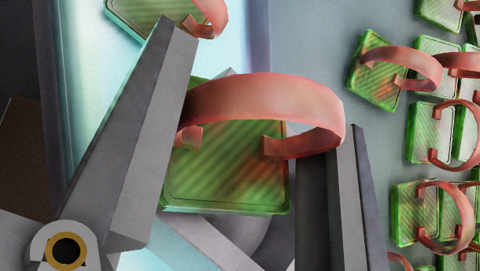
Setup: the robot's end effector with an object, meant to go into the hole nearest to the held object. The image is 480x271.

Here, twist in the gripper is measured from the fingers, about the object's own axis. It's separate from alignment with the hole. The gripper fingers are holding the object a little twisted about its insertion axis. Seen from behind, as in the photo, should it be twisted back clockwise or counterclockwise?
Clockwise

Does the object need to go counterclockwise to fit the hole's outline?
No

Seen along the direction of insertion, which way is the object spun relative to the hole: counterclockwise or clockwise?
It's spun counterclockwise.

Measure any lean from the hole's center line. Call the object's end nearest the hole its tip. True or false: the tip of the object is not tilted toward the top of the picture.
True

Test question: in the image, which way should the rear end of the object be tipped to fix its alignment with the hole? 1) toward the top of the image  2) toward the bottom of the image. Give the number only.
2

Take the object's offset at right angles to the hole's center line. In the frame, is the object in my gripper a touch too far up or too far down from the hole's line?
up

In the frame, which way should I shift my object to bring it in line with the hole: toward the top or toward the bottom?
bottom

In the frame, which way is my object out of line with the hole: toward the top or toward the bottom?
top

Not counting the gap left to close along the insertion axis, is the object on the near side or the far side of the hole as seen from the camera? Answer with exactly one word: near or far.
near

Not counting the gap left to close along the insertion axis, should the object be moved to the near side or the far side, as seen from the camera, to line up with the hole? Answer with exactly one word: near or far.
far

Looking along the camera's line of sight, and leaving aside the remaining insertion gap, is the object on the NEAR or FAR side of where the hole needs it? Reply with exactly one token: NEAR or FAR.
NEAR

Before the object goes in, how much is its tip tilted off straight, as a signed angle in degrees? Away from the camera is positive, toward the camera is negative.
+2°
